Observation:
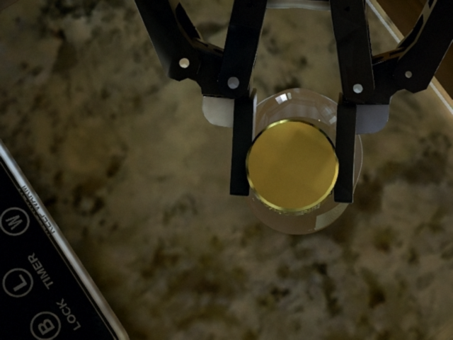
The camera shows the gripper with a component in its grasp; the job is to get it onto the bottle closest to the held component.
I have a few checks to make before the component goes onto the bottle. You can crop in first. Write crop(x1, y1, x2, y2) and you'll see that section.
crop(150, 70, 420, 340)
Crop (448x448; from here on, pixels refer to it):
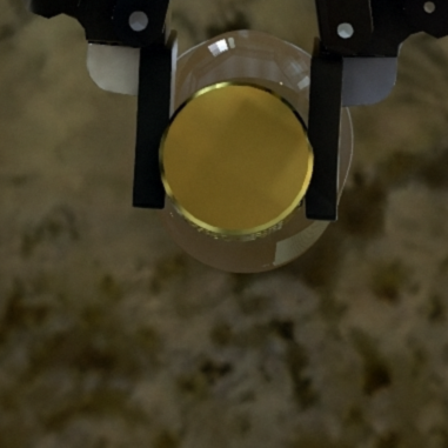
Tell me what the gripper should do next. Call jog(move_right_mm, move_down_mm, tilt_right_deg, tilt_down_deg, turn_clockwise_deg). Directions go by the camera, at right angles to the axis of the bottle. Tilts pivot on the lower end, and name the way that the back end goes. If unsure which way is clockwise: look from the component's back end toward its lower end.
jog(1.9, -16.1, 1, 0, 0)
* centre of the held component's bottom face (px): x=237, y=167
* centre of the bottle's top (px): x=245, y=98
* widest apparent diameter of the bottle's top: 140 px
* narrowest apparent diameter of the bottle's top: 138 px
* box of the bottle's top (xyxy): [175, 29, 315, 168]
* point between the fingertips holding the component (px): x=235, y=203
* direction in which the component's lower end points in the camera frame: [0.06, 0.11, 0.99]
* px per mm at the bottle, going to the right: 4.4
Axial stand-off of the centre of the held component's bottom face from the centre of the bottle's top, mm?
Can't tell exactly from nearly end-on: roughly 0 to 44 mm. A side view would settle it.
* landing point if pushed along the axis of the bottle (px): x=237, y=168
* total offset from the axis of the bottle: 16.2 mm
